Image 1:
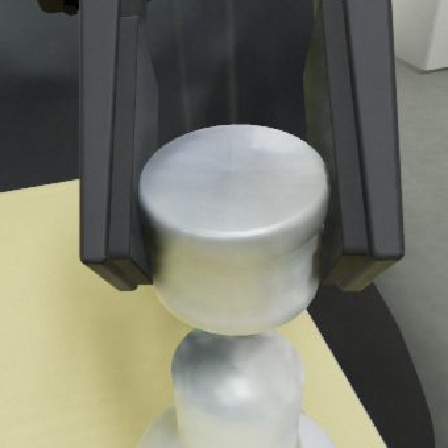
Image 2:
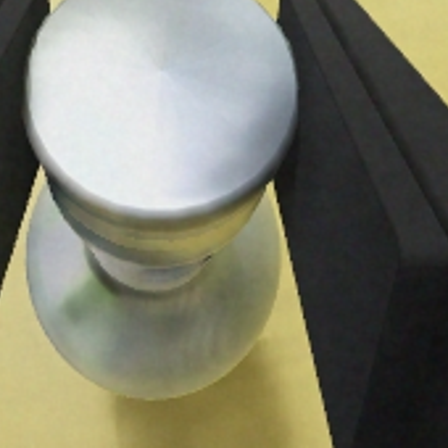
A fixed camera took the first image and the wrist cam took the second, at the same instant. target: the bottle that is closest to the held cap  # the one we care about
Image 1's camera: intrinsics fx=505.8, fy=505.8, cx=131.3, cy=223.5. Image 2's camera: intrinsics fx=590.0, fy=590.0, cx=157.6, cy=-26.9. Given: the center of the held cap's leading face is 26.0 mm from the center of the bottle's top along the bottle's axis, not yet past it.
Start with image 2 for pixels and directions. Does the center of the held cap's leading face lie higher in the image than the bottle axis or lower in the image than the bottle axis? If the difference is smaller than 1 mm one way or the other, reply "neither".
neither
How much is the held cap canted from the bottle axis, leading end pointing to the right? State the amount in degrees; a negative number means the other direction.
-1
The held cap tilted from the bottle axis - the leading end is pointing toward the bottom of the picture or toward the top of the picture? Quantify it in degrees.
down, 5°
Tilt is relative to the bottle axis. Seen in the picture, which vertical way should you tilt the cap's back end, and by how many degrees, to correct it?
Down, 5°
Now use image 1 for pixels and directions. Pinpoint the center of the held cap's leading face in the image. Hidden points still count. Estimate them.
[233, 272]
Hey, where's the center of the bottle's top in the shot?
[236, 366]
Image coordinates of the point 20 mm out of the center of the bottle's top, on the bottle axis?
[235, 297]
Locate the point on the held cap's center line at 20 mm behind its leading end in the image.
[230, 183]
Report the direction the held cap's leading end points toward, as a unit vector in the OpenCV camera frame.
[0.15, 0.75, 0.64]
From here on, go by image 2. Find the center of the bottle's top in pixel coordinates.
[153, 191]
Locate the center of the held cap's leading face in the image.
[156, 149]
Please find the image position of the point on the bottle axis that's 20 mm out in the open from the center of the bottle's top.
[154, 160]
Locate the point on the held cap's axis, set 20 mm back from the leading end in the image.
[161, 80]
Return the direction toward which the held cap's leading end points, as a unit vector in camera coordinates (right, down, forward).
[-0.02, 0.60, 0.80]
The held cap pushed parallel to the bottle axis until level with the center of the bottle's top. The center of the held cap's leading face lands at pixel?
[156, 192]
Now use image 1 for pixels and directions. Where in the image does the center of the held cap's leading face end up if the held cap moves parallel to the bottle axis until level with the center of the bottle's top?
[234, 366]
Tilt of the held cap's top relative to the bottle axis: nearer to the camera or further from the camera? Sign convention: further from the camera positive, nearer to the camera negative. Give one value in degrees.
-5
